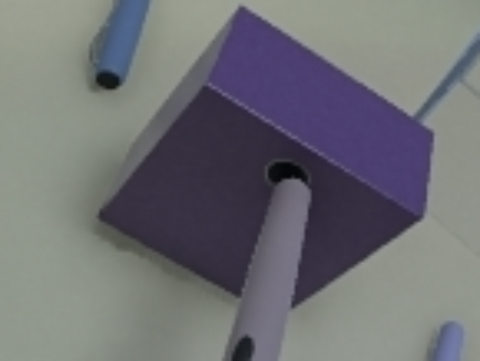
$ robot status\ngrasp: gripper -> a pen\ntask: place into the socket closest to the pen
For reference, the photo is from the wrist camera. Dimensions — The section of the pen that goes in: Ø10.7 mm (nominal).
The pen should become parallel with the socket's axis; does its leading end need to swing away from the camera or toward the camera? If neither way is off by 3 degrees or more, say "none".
Toward

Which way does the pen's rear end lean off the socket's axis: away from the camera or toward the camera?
Toward

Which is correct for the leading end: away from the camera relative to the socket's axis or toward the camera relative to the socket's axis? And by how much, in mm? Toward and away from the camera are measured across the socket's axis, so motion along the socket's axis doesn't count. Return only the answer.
Toward, 4 mm
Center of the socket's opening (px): (287, 176)
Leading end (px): (293, 189)
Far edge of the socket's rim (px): (283, 189)
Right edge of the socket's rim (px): (307, 181)
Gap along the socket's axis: 8 mm
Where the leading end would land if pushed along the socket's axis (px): (298, 169)
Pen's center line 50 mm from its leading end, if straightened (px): (250, 343)
